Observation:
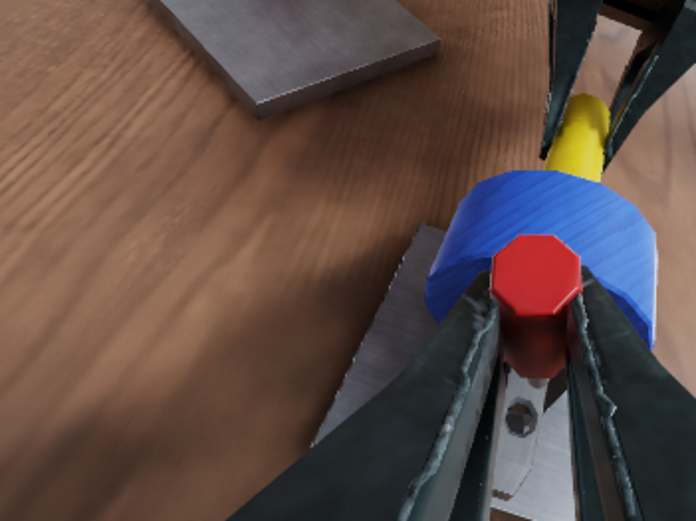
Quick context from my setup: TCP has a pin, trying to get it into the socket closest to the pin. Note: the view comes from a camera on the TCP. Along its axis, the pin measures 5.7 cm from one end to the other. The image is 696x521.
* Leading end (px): (538, 384)
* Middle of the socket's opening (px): (520, 416)
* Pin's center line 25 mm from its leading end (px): (537, 345)
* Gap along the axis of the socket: 10.5 mm
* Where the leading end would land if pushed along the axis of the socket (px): (527, 397)
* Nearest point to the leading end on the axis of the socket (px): (531, 403)
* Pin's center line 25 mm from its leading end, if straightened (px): (571, 343)
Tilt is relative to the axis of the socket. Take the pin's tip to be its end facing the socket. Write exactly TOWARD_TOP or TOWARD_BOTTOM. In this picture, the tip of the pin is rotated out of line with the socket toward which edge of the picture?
TOWARD_TOP
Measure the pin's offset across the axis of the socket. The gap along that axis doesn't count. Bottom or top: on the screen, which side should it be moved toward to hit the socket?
bottom
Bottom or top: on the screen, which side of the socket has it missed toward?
top
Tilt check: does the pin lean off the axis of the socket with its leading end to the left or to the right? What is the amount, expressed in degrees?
17 degrees right
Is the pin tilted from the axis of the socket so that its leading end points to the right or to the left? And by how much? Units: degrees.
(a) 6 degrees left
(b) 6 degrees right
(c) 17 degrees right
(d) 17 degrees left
c
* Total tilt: 17 degrees
